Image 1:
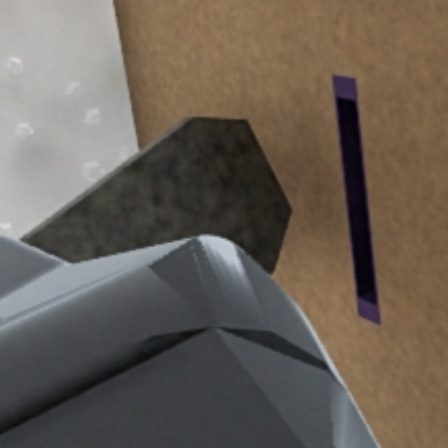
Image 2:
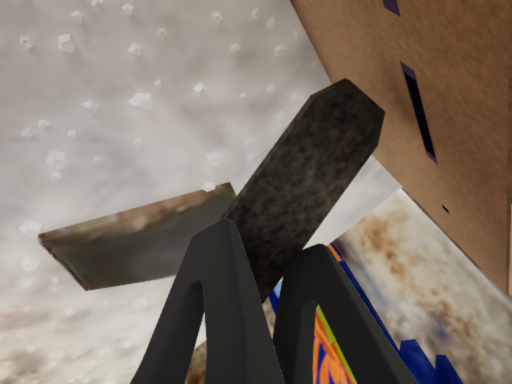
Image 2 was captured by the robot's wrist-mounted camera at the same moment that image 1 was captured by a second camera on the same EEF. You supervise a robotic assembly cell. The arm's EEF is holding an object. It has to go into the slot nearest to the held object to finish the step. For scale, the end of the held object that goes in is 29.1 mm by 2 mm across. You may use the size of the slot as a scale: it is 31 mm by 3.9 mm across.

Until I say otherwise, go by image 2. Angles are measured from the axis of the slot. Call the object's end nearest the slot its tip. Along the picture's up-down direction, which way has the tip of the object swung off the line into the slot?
Upward
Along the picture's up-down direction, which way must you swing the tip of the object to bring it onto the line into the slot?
Downward
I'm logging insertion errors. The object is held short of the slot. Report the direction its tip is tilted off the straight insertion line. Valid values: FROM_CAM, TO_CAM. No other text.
TO_CAM
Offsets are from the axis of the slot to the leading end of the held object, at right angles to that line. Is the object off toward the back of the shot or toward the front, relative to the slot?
Toward the back
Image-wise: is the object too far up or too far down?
Too far up
